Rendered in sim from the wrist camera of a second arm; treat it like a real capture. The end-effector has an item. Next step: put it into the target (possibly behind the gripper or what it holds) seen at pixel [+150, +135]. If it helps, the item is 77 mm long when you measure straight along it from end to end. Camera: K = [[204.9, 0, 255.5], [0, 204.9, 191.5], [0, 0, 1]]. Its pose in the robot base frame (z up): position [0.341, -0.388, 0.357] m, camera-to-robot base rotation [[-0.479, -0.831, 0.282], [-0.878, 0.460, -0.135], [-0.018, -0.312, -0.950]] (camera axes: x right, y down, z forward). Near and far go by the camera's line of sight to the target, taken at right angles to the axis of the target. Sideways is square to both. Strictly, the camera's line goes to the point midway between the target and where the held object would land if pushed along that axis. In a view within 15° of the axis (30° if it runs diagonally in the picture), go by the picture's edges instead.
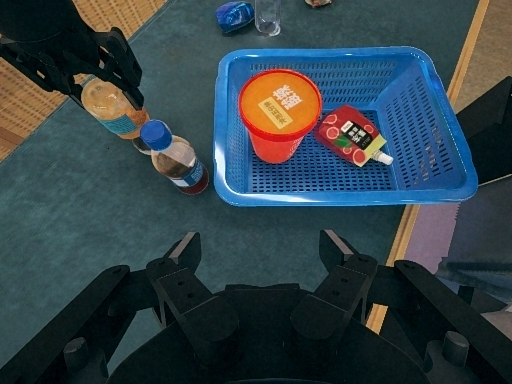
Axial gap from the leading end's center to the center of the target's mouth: 24 mm

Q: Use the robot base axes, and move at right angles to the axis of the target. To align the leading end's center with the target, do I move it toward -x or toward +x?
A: -x
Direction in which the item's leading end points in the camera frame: [0.02, 0.32, 0.95]
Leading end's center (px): (132, 123)

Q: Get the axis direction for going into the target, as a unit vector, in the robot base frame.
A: [0.00, 0.00, -1.00]

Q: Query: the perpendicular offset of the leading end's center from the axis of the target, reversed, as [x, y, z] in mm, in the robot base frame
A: [-16.2, -15.3, 0.0]
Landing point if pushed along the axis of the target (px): (140, 132)
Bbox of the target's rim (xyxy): [133, 120, 167, 150]

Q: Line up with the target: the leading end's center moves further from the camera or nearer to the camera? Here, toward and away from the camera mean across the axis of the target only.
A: Nearer

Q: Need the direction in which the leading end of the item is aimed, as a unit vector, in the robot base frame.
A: [-0.01, 0.00, -1.00]
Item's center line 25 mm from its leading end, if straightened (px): (123, 114)

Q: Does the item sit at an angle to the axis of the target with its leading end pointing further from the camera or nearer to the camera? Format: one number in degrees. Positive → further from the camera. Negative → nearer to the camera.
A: -0.6

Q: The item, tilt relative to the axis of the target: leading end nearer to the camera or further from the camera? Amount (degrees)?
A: 0.6° nearer
